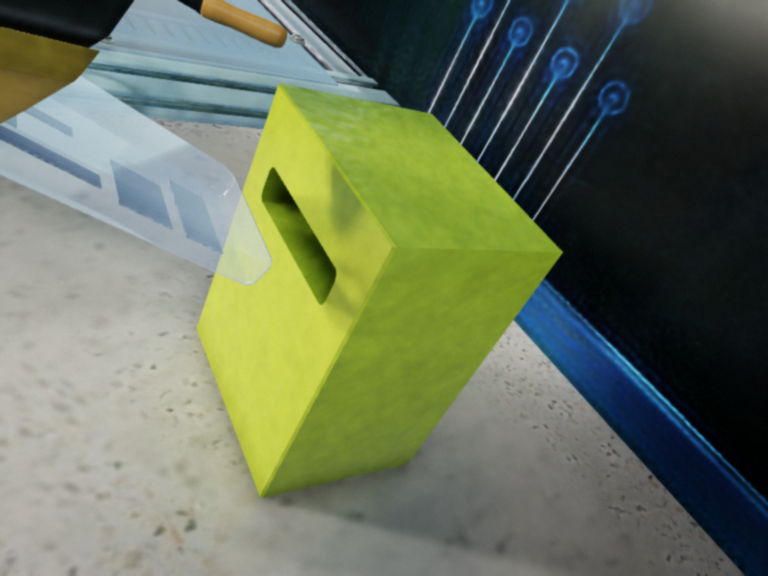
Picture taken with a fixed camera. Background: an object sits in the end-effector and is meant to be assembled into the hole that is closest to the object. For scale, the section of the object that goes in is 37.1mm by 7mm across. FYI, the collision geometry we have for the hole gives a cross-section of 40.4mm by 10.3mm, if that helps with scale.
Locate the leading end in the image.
(245,227)

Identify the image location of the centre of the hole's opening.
(295,231)

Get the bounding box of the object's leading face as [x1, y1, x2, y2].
[218, 173, 279, 289]

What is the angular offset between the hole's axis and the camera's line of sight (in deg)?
61

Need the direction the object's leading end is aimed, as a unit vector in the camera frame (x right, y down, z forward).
[0.59, 0.34, 0.74]

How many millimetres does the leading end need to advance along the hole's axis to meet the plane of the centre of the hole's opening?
12 mm

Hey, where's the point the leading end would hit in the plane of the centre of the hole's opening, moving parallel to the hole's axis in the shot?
(295,229)

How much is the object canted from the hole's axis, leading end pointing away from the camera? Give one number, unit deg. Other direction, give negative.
13

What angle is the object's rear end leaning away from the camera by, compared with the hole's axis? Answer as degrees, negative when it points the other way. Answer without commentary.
-13

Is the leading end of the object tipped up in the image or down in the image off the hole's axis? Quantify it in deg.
22 deg down

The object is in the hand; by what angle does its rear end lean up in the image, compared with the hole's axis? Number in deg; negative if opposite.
22
